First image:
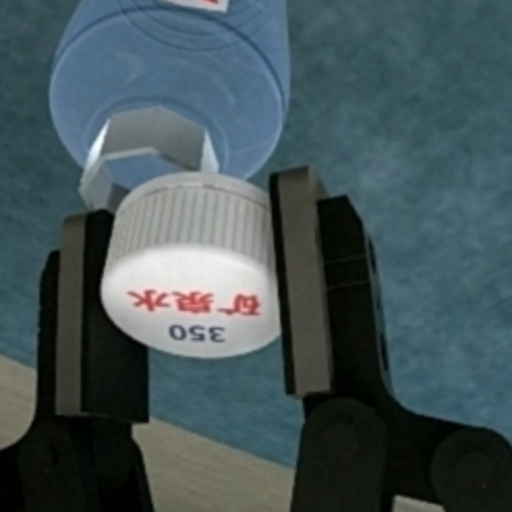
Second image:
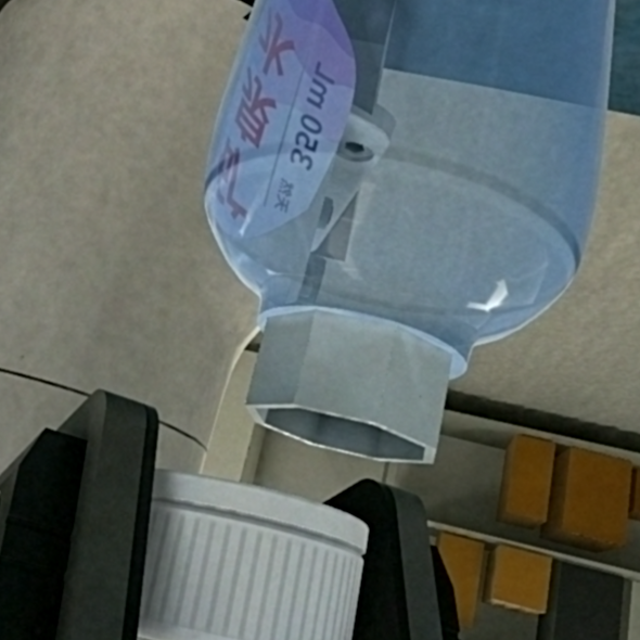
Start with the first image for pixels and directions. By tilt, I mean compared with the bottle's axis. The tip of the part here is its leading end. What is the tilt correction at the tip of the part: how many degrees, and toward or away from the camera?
3° away from the camera
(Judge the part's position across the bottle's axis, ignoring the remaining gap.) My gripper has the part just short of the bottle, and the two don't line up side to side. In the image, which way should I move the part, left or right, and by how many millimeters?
Left, 12.3 mm
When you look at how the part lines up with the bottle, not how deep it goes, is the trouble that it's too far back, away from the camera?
No
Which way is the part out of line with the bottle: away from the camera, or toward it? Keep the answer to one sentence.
It is out of line toward the camera.
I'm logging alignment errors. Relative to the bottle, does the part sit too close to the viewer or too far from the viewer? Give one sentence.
It sits too close to the viewer.
